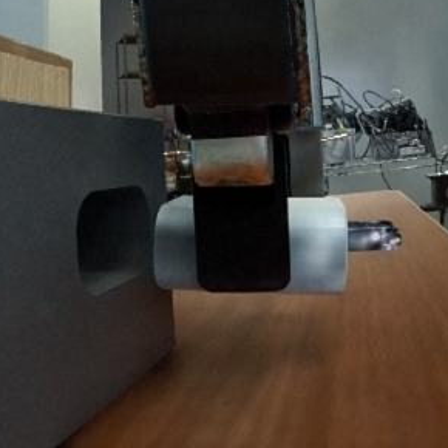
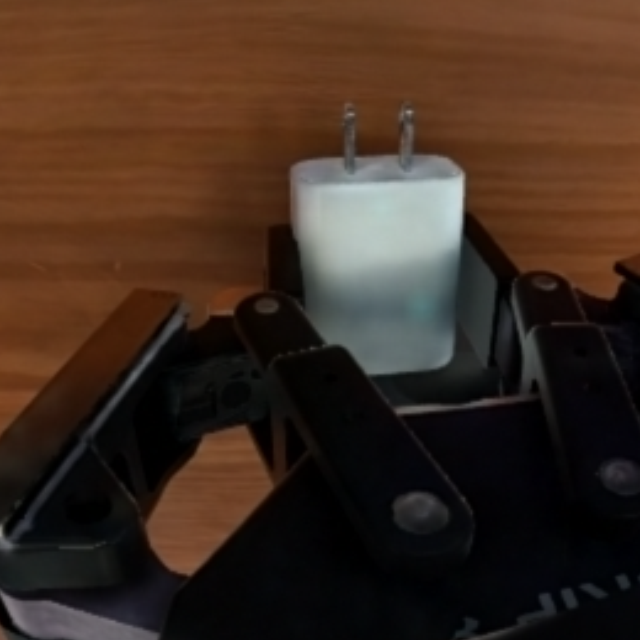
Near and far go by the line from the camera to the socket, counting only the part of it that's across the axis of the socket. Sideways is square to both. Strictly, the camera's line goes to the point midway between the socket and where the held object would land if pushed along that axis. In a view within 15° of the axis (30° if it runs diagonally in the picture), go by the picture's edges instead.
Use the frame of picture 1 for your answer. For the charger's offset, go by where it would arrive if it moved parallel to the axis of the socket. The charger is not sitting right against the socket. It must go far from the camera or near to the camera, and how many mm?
Near to the camera, by 25 mm.

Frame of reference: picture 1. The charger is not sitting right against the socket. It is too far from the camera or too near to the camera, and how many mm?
Too far from the camera, by 25 mm.

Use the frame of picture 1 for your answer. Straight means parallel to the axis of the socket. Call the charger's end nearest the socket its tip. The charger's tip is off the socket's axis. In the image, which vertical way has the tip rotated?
Up

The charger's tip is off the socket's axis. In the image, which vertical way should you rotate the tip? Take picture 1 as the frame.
Down

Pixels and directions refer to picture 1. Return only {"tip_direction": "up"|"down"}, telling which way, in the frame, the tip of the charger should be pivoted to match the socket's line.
{"tip_direction": "down"}

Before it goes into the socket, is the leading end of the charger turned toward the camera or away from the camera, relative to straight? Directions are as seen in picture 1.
toward

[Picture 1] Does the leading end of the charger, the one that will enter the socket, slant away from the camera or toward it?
toward

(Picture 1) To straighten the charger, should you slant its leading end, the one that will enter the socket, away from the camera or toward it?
away
